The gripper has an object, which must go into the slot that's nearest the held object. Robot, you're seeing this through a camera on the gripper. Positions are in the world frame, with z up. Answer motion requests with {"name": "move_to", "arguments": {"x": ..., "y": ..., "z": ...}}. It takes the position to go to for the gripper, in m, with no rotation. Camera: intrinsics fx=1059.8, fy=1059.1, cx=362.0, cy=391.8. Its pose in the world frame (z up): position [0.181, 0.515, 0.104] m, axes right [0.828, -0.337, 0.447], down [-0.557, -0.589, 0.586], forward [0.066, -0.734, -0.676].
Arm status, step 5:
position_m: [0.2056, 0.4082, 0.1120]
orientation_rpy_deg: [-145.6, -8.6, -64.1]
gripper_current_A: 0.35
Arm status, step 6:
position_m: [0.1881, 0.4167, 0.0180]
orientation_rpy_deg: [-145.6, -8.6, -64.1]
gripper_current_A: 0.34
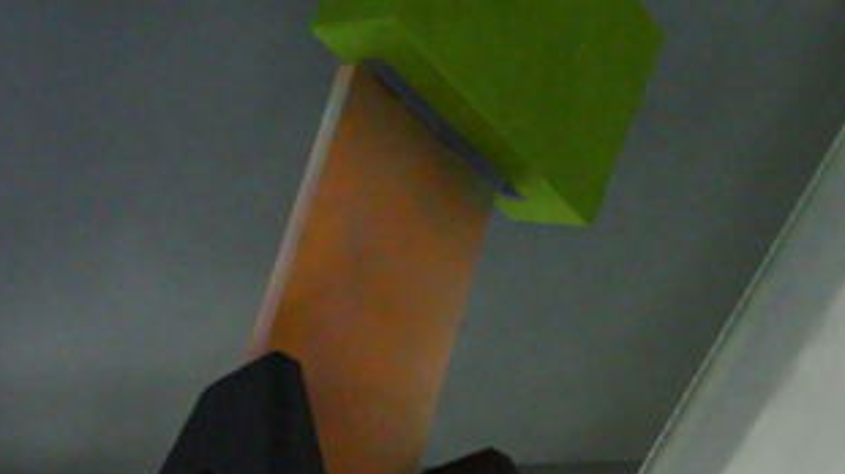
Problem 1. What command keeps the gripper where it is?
{"name": "move_to", "arguments": {"x": 0.1881, "y": 0.4167, "z": 0.0180}}

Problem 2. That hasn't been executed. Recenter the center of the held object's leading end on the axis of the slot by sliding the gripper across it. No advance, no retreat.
{"name": "move_to", "arguments": {"x": 0.1900, "y": 0.4149, "z": 0.0203}}
